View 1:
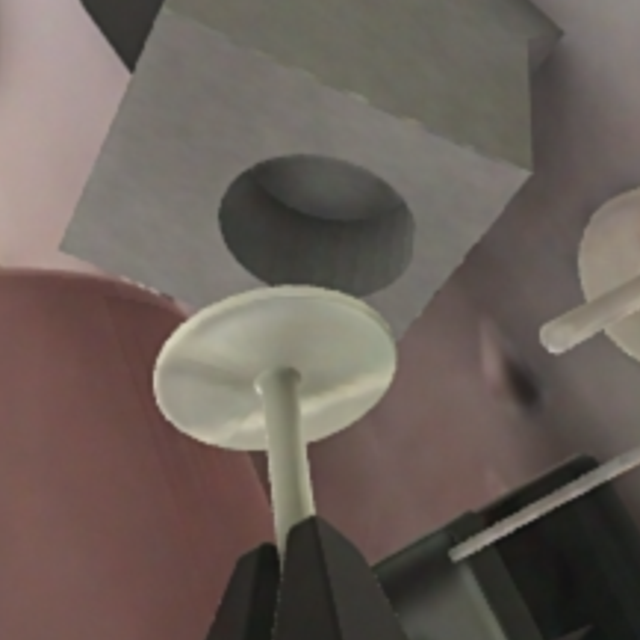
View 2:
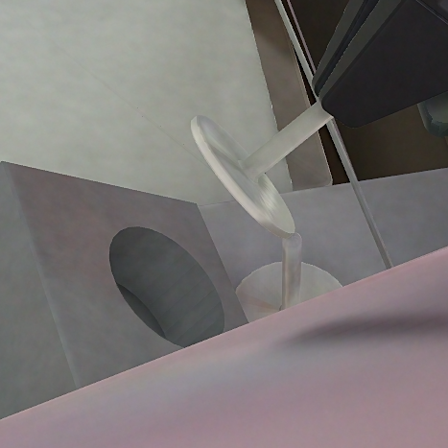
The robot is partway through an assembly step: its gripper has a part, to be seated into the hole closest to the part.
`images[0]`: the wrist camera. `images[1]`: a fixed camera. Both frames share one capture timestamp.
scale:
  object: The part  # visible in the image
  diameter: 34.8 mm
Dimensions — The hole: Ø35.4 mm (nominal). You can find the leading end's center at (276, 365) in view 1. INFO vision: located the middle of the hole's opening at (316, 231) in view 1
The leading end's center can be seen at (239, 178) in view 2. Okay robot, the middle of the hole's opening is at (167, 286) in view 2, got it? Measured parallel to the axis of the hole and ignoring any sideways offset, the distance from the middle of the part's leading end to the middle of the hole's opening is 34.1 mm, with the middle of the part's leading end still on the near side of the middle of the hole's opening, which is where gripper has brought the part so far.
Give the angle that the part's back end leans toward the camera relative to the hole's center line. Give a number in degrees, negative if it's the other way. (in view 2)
-16
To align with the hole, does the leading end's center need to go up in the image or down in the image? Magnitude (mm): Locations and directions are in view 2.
down, 7.2 mm
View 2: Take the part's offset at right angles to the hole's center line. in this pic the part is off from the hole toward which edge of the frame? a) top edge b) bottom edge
a
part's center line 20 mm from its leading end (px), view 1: (292, 497)
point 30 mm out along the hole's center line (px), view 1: (287, 374)
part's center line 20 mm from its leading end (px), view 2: (306, 124)
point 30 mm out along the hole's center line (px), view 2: (248, 213)
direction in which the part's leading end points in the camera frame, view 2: [-0.73, 0.63, 0.25]
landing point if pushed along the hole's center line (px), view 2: (148, 263)
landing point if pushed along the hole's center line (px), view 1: (312, 201)
